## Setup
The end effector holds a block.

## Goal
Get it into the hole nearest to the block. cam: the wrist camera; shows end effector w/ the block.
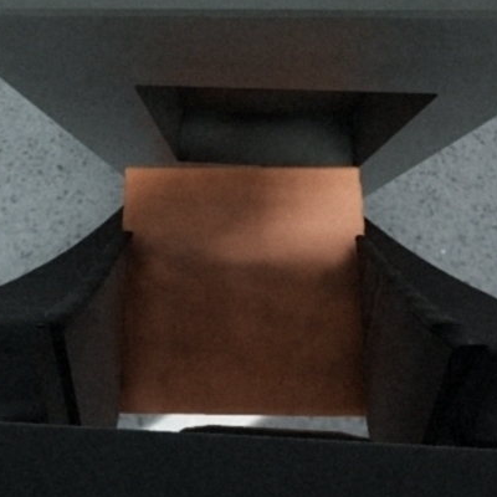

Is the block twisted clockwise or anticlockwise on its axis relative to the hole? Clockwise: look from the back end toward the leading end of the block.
Clockwise
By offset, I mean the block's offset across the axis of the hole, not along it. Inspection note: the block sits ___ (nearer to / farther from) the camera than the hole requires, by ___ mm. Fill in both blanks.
Farther from, 21 mm
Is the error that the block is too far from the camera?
Yes
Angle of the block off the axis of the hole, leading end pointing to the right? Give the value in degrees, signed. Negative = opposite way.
-4
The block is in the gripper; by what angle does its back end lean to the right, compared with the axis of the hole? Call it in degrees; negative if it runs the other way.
4
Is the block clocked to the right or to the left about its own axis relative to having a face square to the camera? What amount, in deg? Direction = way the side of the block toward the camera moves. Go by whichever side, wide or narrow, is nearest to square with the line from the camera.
3° right
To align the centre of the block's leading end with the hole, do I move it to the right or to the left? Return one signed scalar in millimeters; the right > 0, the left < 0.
10
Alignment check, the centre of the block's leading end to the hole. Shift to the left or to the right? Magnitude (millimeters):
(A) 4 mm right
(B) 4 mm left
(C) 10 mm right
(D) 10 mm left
C
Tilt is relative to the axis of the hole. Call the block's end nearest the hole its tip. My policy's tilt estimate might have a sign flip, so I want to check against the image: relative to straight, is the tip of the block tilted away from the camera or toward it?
The tip is tilted toward the camera.
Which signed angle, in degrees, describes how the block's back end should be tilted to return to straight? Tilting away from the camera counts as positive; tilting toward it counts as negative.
-7°
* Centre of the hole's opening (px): [269, 137]
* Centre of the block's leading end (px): [235, 179]
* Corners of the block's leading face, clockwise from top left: [124, 166], [360, 166], [306, 187], [157, 186]
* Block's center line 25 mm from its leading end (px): [236, 255]
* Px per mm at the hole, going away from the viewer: 1.2
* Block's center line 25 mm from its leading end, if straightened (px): [231, 255]
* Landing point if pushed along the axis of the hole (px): [236, 157]
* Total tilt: 8°
